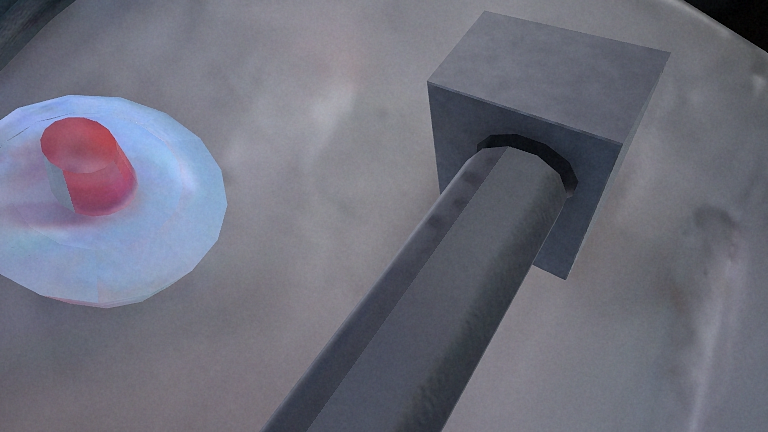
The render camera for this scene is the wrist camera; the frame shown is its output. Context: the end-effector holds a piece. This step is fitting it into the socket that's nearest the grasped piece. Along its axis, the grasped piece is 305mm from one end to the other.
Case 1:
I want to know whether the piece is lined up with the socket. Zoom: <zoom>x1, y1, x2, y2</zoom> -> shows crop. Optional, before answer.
<zoom>280, 30, 670, 420</zoom>
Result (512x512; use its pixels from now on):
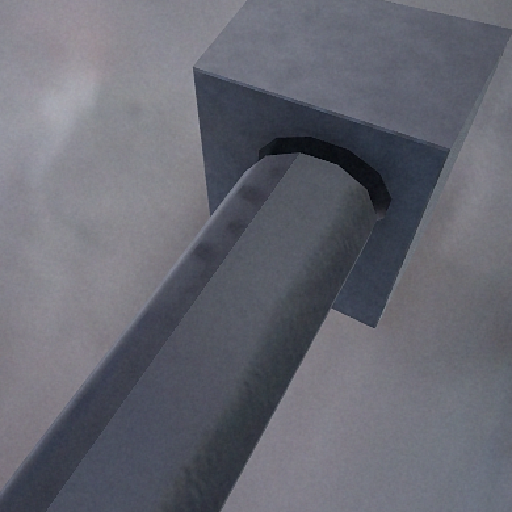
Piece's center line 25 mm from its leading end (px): (267, 264)
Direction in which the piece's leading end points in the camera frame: [0.54, -0.65, 0.53]
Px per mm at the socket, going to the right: 3.5
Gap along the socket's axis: 11 mm
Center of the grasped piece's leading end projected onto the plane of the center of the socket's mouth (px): (323, 176)
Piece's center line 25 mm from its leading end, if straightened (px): (262, 273)

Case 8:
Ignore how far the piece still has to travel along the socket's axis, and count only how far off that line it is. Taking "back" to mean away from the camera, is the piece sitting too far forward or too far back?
too far forward

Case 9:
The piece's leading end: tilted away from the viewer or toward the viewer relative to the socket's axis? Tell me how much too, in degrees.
11.5° away

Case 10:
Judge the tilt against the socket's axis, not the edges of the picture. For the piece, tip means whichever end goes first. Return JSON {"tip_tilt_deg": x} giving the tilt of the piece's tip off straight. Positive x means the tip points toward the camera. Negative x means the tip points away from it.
{"tip_tilt_deg": -11.5}
